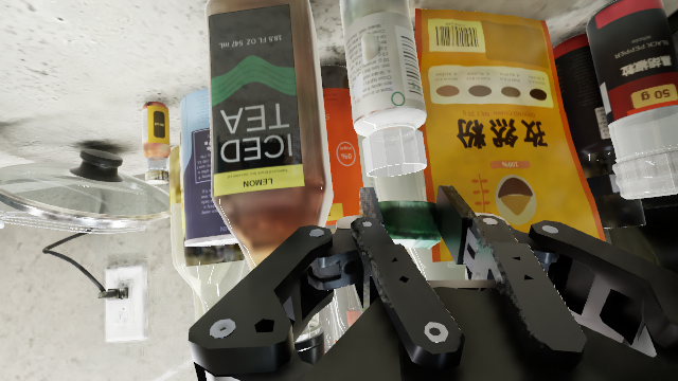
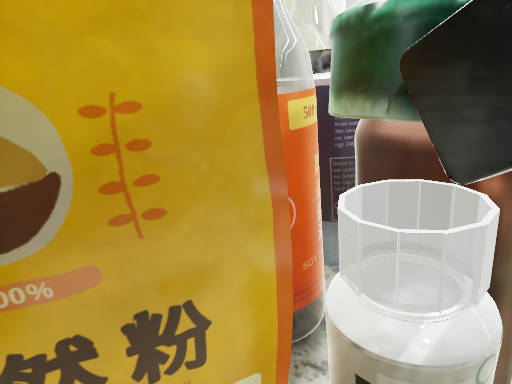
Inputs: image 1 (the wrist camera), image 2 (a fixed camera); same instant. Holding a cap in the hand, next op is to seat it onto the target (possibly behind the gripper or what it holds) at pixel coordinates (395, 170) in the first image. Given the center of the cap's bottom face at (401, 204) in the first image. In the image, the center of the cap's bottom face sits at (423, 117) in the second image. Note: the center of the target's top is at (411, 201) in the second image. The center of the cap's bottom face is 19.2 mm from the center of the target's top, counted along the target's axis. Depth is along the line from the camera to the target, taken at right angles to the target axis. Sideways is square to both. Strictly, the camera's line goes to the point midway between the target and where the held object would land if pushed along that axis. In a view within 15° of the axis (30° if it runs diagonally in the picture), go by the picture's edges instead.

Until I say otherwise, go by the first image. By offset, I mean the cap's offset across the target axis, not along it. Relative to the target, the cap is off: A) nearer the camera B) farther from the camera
A
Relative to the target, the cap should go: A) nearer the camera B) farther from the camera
B
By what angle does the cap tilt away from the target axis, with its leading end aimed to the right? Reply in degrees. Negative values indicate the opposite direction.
+7
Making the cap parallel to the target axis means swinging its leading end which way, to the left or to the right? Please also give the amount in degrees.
Left, 7°
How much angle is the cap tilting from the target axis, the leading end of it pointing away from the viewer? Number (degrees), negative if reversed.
+1
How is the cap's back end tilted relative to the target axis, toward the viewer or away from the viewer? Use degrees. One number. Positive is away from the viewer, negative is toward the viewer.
-1
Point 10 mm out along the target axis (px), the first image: (398, 188)
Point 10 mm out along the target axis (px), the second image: (413, 159)
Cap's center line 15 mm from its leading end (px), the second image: (432, 40)
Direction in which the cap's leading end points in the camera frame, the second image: [0.00, 0.97, 0.26]
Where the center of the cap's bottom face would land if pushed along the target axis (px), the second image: (418, 203)
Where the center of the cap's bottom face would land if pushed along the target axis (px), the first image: (396, 170)
